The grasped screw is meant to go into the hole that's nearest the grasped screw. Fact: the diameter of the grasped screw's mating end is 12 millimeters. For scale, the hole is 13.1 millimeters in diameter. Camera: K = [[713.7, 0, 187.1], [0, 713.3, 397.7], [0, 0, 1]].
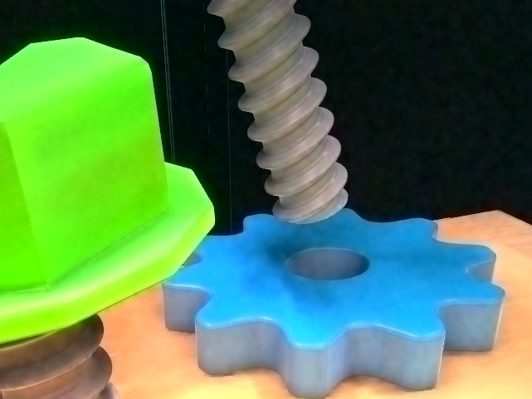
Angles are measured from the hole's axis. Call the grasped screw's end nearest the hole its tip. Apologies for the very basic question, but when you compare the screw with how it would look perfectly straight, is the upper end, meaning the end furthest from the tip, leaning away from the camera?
No
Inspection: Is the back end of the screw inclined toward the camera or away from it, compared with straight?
The back end is inclined 8° toward the camera.
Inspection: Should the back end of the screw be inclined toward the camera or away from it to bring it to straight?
The back end should be inclined 8° away from the camera.
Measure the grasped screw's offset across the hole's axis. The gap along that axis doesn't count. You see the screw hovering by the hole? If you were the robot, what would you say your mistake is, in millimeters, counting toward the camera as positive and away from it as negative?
+7 mm
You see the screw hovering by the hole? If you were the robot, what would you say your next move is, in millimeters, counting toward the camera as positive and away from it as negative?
-7 mm
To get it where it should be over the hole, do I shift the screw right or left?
right
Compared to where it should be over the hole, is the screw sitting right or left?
left
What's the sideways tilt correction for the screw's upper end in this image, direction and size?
Right, 16°
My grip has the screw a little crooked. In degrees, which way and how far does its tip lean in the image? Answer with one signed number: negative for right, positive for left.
-16°
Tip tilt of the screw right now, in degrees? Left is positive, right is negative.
-16°
